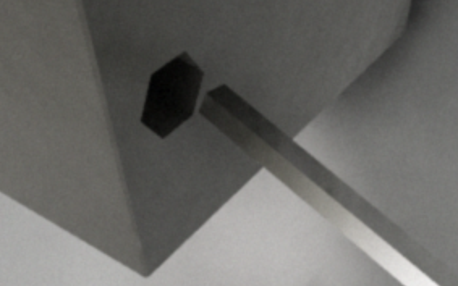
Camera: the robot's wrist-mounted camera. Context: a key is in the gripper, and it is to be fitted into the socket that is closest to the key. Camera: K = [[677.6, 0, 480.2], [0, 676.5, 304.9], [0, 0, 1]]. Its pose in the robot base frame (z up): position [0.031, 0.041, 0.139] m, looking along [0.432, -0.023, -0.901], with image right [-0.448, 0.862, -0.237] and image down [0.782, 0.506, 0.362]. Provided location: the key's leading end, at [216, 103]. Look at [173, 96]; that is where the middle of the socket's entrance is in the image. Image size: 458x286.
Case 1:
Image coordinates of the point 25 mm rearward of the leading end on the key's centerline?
[373, 232]

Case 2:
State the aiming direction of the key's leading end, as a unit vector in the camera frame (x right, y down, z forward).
[-0.76, -0.63, 0.18]

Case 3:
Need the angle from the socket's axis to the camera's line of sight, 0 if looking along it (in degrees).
60°

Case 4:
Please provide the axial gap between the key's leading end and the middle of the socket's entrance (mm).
3.6 mm

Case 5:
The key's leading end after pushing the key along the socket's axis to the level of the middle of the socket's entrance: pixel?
[190, 87]

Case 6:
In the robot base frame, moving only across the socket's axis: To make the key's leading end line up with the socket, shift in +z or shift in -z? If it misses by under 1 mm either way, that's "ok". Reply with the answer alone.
+z

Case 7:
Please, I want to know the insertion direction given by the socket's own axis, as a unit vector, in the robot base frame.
[0.00, -1.00, 0.00]

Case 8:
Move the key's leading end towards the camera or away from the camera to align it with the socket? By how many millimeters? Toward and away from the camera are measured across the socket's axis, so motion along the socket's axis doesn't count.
towards, 2.3 mm

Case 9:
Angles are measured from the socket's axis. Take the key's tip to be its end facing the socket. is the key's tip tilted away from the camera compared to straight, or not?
yes

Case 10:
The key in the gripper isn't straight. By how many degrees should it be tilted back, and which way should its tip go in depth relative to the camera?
10°, tip toward the camera

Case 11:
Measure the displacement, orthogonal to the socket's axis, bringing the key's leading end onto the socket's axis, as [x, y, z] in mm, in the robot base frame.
[0.8, 0.0, 2.8]

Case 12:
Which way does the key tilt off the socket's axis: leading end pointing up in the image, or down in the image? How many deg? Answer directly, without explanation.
up, 8°

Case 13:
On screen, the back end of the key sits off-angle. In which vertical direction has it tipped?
Down

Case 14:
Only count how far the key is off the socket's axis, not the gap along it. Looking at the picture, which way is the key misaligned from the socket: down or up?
Up

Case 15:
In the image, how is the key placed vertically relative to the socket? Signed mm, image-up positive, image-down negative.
+1.9 mm

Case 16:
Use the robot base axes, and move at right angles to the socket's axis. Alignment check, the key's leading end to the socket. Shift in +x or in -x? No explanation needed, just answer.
+x
